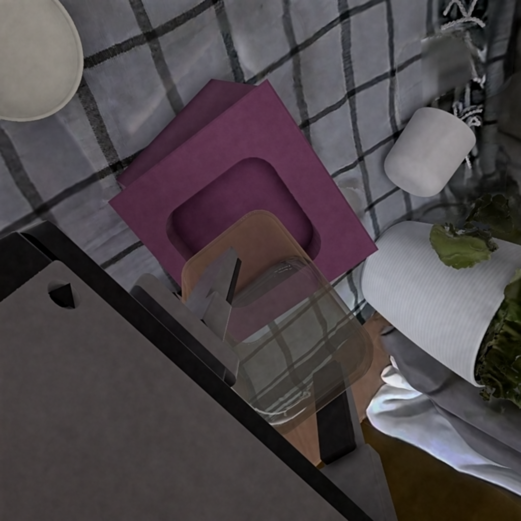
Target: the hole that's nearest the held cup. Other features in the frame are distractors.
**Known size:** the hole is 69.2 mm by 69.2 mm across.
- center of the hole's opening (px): (244, 236)
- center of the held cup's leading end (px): (253, 280)
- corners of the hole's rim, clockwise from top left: (155, 223), (258, 146), (330, 249), (232, 316)
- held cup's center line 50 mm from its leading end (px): (266, 312)
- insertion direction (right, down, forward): [-0.06, -0.31, 0.95]
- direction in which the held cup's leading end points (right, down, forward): [-0.13, -0.24, 0.96]
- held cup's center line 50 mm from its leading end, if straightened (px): (257, 320)
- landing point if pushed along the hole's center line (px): (253, 277)
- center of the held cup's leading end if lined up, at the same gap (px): (244, 238)

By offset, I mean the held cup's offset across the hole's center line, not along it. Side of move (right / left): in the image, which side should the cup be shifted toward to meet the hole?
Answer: Left

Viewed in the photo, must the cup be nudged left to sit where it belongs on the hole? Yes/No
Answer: Yes

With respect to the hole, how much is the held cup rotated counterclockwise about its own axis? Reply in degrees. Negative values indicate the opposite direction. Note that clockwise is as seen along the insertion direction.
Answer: 1.7

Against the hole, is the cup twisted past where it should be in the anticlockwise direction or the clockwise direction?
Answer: anticlockwise

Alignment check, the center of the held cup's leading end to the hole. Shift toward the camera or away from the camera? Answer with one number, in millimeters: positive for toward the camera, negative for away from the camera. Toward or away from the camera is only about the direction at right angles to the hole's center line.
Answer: 24.6

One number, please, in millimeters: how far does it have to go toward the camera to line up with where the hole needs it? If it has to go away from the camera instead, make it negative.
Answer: +24.6 mm

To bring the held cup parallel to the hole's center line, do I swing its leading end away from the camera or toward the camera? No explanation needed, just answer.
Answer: toward

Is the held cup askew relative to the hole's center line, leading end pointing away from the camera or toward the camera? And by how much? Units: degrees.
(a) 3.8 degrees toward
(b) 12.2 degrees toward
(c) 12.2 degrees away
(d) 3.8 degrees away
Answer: d

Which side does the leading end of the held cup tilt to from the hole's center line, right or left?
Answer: left

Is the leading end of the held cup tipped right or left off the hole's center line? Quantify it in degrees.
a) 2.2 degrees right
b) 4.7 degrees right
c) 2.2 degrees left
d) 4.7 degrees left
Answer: d
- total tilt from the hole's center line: 6.1 degrees
